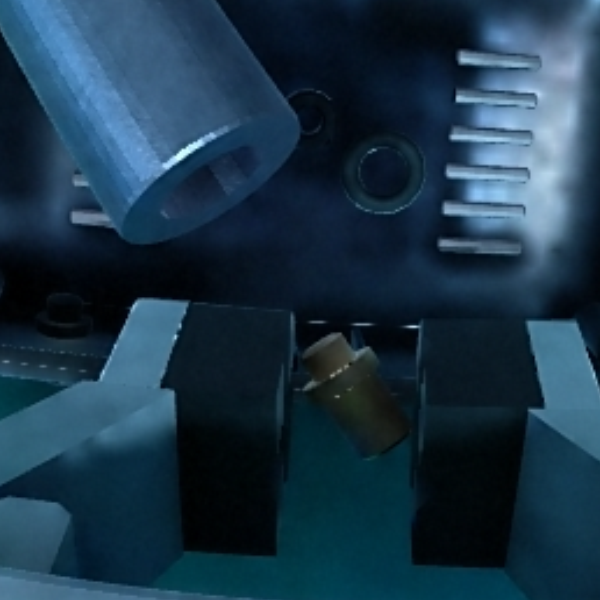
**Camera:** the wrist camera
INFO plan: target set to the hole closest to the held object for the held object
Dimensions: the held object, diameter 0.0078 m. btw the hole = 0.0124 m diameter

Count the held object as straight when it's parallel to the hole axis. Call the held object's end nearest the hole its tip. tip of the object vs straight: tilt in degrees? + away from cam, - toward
-14°
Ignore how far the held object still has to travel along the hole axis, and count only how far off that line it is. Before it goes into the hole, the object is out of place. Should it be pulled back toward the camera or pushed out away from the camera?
Pushed out
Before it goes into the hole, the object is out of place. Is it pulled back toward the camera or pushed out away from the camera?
Pulled back
